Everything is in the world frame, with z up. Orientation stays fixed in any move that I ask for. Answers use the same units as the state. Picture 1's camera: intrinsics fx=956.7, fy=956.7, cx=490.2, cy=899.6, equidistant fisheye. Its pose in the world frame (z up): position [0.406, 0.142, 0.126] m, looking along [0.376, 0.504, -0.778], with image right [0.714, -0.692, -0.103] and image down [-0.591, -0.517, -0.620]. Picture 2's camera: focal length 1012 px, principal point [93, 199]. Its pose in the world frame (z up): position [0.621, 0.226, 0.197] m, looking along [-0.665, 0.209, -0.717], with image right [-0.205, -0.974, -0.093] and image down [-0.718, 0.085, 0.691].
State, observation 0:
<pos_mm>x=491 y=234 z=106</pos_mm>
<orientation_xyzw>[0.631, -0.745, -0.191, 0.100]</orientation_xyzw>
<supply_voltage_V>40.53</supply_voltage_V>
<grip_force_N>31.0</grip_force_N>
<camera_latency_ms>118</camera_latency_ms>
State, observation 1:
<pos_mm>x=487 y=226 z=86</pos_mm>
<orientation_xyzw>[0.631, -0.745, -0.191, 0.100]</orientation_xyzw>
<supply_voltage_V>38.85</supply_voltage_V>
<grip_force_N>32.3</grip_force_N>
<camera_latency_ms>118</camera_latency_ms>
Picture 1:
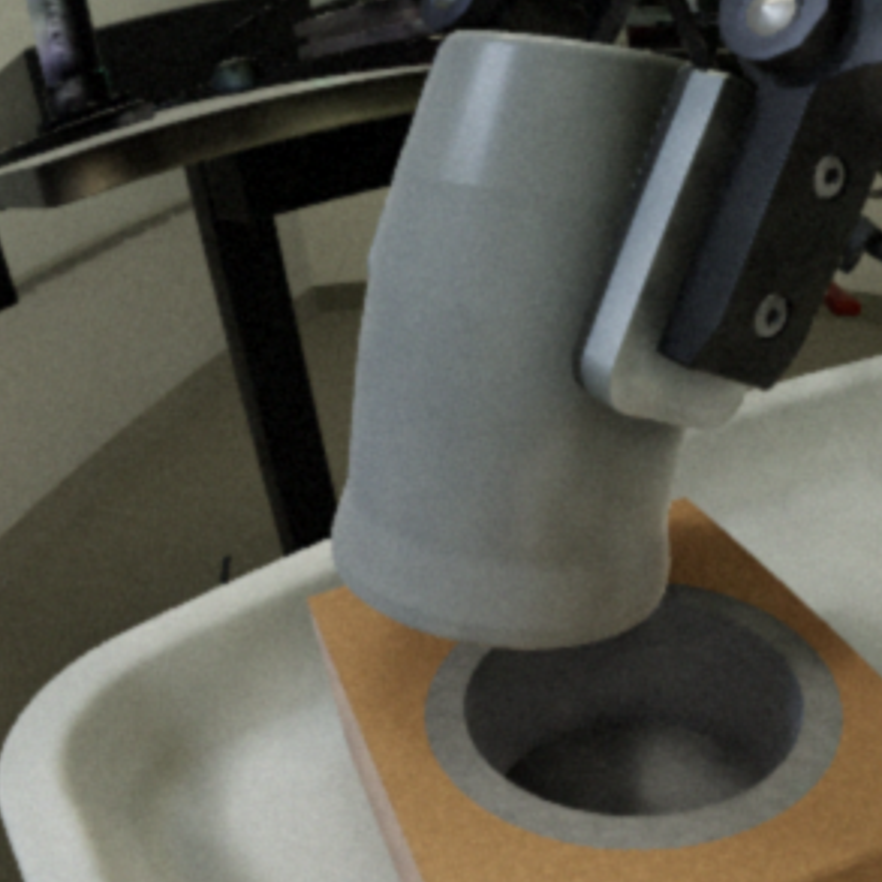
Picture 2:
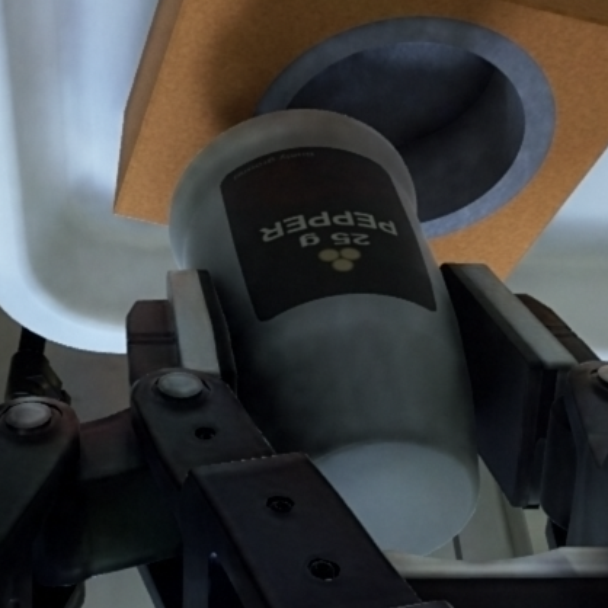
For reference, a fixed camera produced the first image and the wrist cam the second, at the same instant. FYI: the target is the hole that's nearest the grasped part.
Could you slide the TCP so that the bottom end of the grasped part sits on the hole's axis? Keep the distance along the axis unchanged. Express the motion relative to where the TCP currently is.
x=3 y=-22 z=0

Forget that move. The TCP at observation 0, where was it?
x=491 y=234 z=106

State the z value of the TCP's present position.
86
